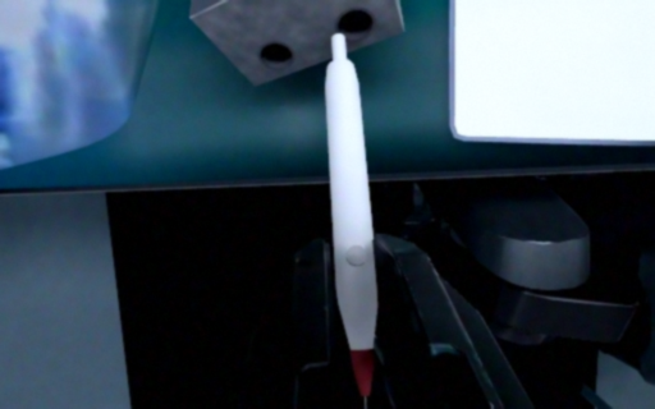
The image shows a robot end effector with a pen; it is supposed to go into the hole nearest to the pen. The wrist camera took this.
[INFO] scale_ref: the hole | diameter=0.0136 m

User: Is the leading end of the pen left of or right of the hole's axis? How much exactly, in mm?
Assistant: 6.9 mm left

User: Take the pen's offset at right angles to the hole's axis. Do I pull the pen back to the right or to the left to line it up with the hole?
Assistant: right

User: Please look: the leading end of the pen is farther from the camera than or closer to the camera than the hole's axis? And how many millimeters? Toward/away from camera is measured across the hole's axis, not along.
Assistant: 2.5 mm closer

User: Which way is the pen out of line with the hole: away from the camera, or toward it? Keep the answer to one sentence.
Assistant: It is out of line toward the camera.

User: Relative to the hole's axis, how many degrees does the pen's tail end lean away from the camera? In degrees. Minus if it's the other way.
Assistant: 1

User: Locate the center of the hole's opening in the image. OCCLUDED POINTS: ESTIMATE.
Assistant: (355, 25)

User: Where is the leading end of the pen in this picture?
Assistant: (338, 39)

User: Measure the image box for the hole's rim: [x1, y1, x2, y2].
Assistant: [337, 10, 372, 39]

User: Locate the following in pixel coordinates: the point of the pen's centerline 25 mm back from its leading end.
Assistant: (342, 93)

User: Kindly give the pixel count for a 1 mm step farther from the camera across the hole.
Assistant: 2.1

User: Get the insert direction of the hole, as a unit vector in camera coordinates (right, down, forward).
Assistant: [-0.04, -0.93, 0.37]

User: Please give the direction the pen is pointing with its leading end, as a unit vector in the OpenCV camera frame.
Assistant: [-0.04, -0.94, 0.35]

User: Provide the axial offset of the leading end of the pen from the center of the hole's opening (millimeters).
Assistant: 8.4

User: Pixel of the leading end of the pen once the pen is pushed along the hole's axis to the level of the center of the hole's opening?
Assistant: (337, 22)

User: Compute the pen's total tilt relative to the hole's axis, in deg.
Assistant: 1
